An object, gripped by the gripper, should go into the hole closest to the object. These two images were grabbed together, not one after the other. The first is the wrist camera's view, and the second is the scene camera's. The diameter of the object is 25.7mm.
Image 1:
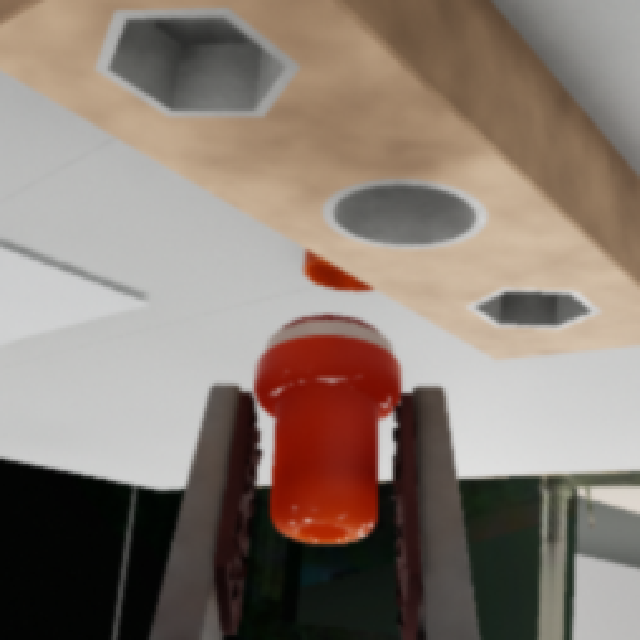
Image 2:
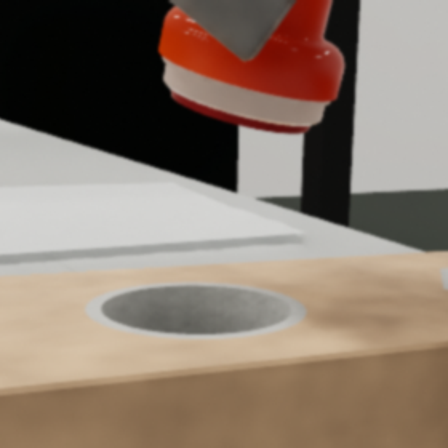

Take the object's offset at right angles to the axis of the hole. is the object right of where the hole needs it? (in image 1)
no
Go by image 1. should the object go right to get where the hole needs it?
yes
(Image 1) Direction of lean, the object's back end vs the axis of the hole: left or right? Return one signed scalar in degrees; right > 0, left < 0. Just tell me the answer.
3.5
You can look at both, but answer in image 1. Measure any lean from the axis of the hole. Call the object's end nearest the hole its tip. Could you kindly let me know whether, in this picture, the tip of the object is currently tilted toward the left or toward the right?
The tip is tilted toward the left.
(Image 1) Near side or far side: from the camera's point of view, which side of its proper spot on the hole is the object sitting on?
Near side
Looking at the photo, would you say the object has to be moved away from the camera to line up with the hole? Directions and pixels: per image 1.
Yes
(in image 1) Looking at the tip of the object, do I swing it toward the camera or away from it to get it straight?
Toward
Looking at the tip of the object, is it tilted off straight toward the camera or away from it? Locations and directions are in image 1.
Away
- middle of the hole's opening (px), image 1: (403, 217)
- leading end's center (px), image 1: (328, 344)
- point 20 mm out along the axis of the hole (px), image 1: (395, 319)
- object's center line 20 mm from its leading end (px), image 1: (325, 446)
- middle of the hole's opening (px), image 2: (197, 307)
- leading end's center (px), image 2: (240, 111)
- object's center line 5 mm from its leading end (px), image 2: (248, 77)
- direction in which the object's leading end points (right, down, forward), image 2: [-0.27, 0.89, 0.36]
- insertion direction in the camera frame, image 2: [-0.06, 0.96, 0.29]
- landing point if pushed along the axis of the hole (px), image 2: (237, 290)
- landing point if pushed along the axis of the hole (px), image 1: (341, 207)
